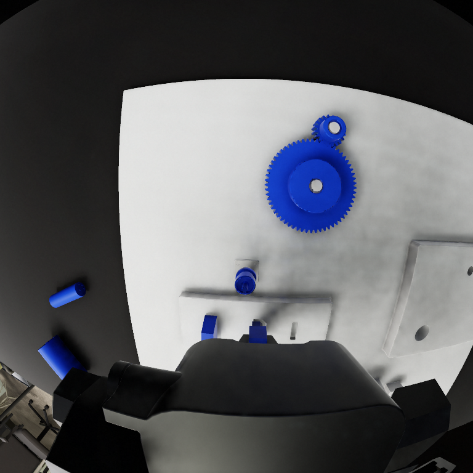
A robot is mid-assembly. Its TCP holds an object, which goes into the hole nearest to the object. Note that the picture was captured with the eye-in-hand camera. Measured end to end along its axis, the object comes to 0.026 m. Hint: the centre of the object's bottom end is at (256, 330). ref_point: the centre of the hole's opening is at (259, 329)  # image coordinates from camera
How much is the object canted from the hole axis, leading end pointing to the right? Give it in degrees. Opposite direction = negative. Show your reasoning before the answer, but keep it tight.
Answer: Leading end at (256, 330)
10 mm back along its center line: (257, 337)
If it were straight, that would be at (256, 337)
The difference has a component of 0.3 px to the right
At about 1.38 px/mm, that's 0.3 / 1.38 = 0.2 mm
Its tail end leans asin(0.2 / 10) = 1° that way, so its leading end points to the left
Answer: -1
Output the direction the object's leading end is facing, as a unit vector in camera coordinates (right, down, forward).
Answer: [0.06, -0.18, 0.98]
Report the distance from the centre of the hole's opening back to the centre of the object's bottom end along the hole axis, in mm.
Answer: 1.3 mm
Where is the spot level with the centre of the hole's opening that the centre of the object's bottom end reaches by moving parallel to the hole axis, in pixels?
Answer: (256, 329)
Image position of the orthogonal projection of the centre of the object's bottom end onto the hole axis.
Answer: (259, 330)
